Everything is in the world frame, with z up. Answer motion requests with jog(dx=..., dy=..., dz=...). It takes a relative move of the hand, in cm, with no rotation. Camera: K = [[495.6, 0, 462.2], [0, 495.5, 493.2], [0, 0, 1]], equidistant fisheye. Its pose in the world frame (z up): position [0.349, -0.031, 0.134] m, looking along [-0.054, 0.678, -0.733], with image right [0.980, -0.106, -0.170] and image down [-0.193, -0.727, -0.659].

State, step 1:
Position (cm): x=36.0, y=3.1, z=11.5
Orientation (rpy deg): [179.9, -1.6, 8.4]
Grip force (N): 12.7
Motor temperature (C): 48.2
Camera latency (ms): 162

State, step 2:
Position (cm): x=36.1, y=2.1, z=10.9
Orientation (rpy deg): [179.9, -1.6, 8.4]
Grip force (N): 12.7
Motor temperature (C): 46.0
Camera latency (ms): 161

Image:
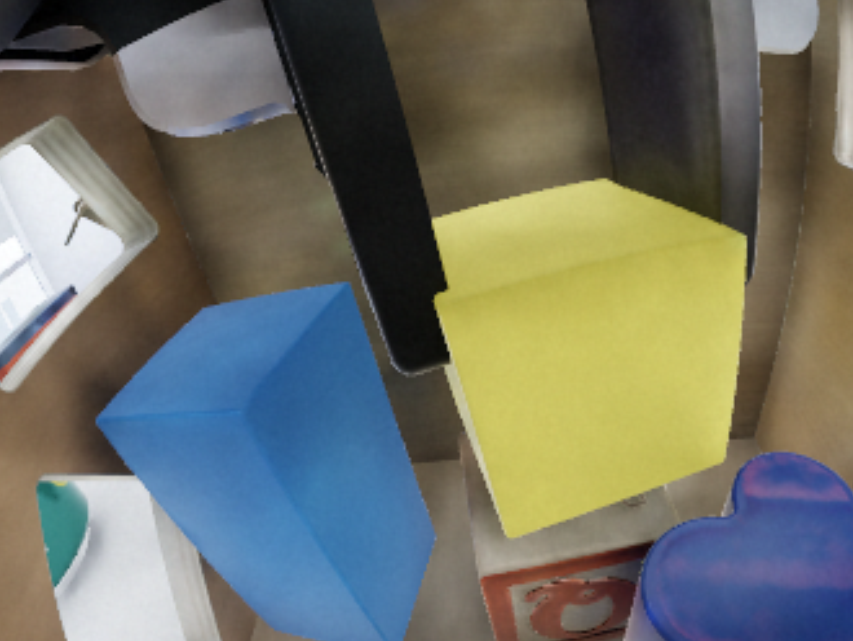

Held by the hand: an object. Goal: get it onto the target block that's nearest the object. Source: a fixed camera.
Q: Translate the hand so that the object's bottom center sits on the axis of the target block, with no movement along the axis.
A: jog(dx=-0.3, dy=0.0, dz=0.0)
